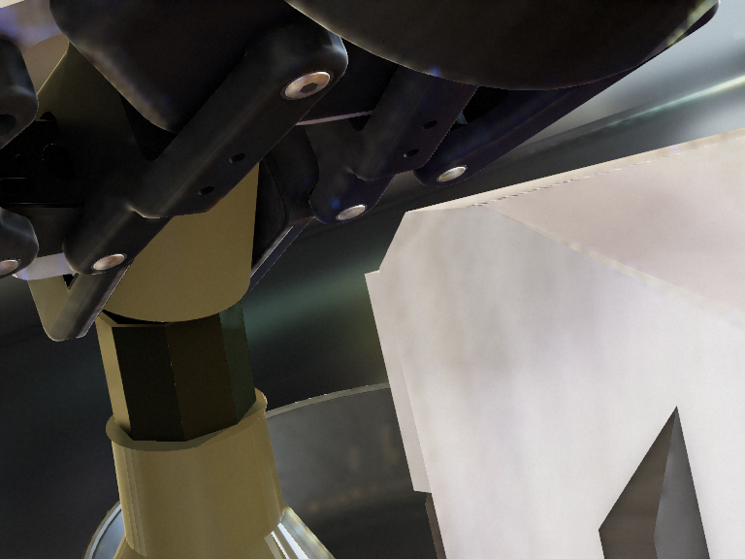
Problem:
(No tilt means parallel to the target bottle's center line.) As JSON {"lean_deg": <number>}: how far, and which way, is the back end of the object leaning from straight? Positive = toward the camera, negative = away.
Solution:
{"lean_deg": 14}
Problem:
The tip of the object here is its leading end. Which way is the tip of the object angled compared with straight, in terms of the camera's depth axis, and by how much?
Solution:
Away from the camera, 14°
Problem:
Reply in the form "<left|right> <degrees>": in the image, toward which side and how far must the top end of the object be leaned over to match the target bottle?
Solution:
left 10
